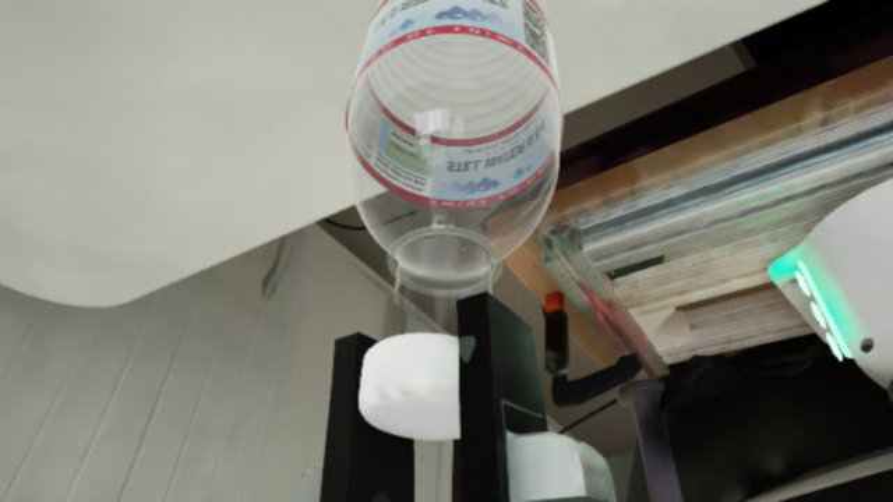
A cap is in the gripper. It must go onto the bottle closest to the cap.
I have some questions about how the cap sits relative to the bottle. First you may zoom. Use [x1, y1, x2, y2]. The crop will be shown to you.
[330, 240, 530, 440]
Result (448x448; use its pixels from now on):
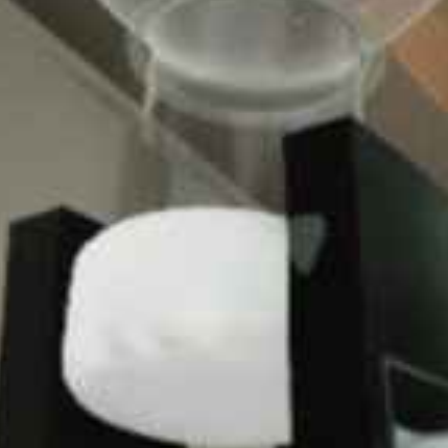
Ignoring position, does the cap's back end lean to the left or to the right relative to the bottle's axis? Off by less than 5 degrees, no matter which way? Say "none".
none
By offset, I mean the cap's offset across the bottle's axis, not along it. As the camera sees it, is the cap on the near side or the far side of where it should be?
the far side
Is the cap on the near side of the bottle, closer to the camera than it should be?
No
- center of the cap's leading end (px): [224, 280]
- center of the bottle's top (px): [252, 137]
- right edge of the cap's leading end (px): [373, 290]
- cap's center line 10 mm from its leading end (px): [217, 381]
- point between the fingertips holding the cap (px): [237, 204]
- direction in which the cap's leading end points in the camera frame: [0.05, -0.77, 0.63]
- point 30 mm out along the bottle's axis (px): [238, 431]
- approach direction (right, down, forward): [0.04, -0.79, 0.61]
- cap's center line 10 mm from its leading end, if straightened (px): [218, 382]
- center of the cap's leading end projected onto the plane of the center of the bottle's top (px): [233, 146]
